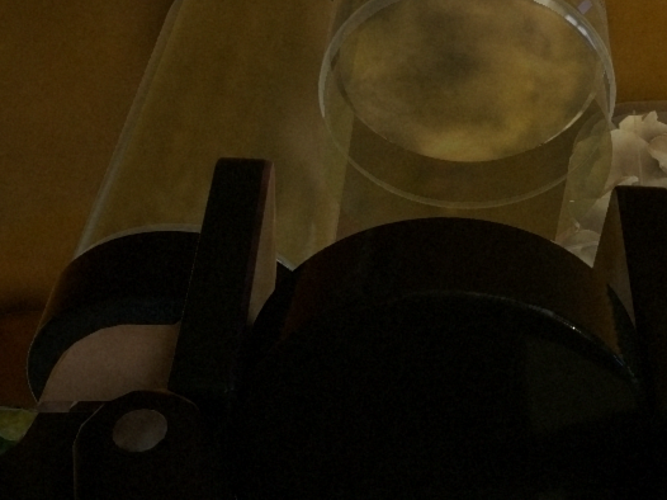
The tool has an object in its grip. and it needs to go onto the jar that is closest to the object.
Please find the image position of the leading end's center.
(444, 378)

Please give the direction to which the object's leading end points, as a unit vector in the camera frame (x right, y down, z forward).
[-0.05, -0.43, 0.90]

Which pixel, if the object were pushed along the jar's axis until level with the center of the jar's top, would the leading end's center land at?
(453, 174)

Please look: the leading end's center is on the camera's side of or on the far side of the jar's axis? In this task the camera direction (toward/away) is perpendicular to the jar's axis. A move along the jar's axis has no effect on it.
far side

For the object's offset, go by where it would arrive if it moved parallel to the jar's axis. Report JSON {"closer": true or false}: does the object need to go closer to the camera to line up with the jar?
{"closer": true}

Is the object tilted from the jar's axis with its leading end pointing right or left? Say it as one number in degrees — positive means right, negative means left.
-1

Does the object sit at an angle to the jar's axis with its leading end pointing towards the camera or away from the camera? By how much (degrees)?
away, 10°

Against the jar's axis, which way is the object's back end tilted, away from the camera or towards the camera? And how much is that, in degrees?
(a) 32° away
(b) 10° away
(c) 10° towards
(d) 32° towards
c
